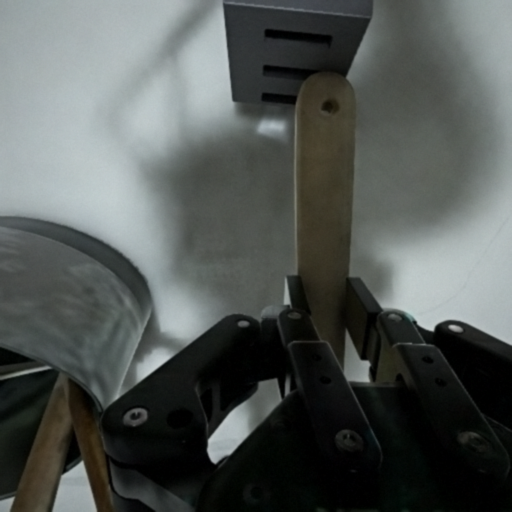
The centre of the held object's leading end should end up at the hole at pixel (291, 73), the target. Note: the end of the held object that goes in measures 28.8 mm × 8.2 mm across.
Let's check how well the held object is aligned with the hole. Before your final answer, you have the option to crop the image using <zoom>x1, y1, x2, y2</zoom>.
<zoom>170, 40, 460, 330</zoom>
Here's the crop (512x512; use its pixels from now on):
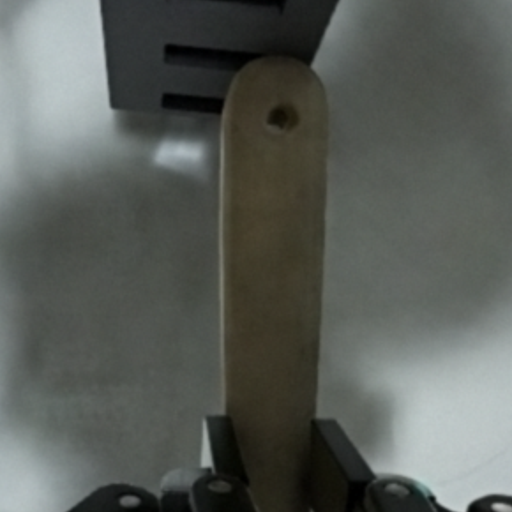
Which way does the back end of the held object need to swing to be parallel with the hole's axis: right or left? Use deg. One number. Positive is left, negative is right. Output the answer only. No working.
4
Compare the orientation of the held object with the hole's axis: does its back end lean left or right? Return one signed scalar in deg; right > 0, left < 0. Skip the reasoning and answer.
4
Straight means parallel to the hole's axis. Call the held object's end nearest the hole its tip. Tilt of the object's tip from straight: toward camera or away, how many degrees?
Toward, 4°
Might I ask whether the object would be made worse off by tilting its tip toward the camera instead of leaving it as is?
Yes
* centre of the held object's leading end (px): (275, 62)
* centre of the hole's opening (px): (214, 59)
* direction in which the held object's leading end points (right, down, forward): [0.03, -1.00, 0.05]
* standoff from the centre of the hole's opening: 1 mm
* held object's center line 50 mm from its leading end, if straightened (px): (261, 233)
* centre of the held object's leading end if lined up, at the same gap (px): (214, 62)
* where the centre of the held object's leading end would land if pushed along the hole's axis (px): (275, 58)
